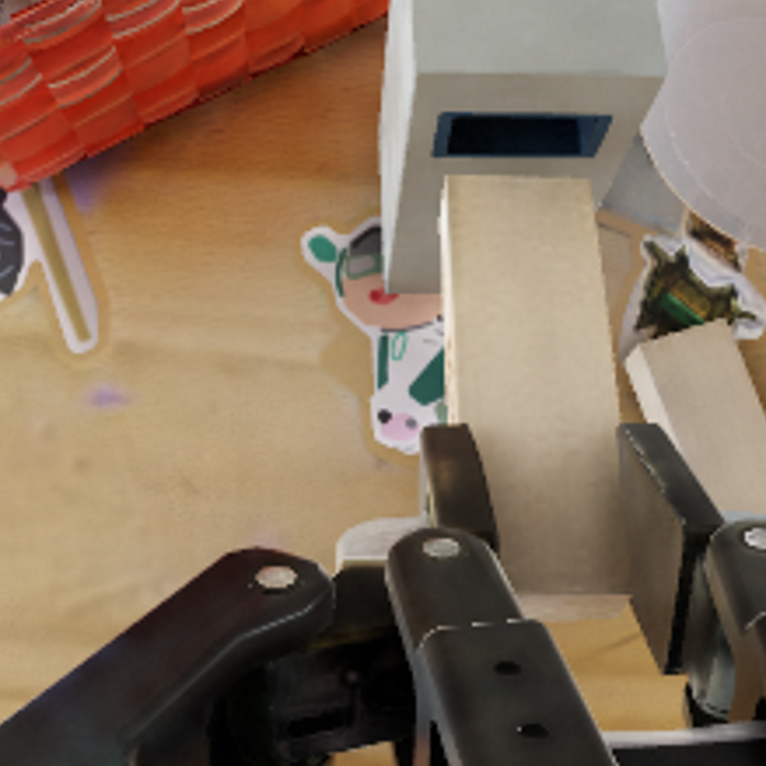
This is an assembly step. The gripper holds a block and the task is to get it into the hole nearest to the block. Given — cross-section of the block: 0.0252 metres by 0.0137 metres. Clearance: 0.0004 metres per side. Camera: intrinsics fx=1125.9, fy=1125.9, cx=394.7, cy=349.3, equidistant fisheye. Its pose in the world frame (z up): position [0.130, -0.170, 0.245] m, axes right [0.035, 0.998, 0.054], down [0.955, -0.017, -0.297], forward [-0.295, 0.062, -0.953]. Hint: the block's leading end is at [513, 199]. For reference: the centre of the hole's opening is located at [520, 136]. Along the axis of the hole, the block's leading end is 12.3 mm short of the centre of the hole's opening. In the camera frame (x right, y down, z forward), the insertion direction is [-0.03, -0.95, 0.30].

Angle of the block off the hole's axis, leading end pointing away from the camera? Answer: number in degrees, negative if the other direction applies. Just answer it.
13

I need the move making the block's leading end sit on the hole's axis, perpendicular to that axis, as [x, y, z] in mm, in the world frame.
[0.0, 2.2, 0.5]

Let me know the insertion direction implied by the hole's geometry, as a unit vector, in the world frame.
[-1.00, 0.00, 0.00]

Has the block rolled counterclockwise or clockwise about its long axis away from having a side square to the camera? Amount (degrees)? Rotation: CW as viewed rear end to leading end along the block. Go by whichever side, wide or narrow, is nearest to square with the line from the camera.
clockwise, 10 degrees

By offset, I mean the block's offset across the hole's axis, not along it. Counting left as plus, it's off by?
2 mm

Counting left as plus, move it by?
-2 mm

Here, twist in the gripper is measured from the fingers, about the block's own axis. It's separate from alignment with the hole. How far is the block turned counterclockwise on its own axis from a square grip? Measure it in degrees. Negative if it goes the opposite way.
0

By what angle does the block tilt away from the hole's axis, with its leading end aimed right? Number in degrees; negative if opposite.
0

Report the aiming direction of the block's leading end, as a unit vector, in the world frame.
[-0.98, 0.03, -0.22]

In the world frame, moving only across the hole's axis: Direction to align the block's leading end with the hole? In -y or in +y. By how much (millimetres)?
+y, 2 mm

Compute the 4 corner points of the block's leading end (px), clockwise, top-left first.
[445, 172], [589, 176], [576, 223], [439, 220]

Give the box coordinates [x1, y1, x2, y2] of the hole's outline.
[445, 116, 598, 155]

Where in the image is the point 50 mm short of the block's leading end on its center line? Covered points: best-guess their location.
[534, 458]

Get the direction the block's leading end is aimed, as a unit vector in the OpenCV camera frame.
[-0.01, -0.87, 0.50]

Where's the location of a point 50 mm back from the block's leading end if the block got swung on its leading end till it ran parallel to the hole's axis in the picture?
[533, 479]

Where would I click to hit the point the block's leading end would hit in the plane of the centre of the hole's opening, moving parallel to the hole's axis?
[508, 137]
